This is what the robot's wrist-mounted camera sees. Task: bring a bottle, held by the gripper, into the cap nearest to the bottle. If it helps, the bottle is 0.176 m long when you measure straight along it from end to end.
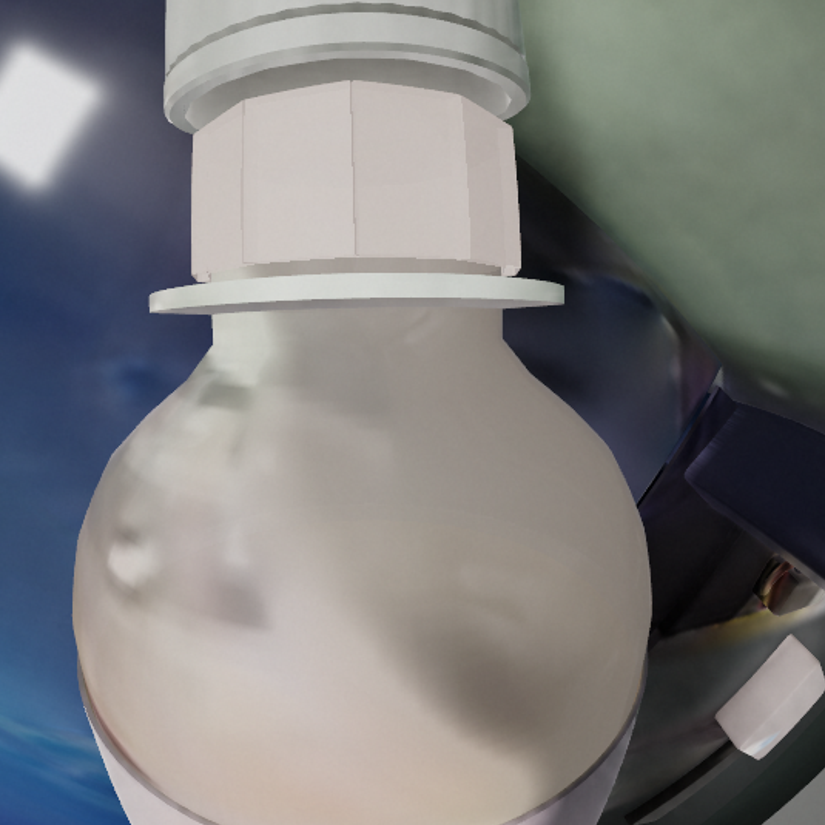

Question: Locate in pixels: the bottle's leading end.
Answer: [353, 151]
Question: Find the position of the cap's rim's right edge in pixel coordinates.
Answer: [505, 112]
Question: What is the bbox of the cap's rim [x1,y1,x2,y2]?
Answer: [188, 57, 511, 140]
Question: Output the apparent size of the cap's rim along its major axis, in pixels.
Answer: 322
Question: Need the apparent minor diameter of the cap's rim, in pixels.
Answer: 83
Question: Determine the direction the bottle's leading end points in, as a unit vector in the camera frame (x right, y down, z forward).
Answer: [-0.02, -0.99, -0.14]
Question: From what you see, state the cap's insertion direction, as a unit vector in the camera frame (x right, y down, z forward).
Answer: [-0.05, -0.95, -0.31]
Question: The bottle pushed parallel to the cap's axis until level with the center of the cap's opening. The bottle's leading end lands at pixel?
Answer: [350, 106]
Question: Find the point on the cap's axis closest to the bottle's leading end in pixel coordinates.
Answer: [351, 154]
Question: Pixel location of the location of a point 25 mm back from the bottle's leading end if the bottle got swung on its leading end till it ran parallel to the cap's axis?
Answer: [363, 381]
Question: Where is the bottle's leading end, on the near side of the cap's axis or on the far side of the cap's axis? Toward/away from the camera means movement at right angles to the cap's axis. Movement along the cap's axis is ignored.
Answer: near side
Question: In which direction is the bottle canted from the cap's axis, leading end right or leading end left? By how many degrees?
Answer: 1.2° right
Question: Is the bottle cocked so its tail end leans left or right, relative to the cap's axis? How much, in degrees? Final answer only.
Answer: 1.2° left
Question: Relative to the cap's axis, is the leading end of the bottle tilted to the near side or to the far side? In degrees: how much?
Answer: 9.7° to the far side
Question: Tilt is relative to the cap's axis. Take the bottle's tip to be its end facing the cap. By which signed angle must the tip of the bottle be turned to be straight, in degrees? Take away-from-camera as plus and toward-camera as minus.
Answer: -9.7°
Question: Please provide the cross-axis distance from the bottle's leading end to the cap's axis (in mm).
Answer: 2.0
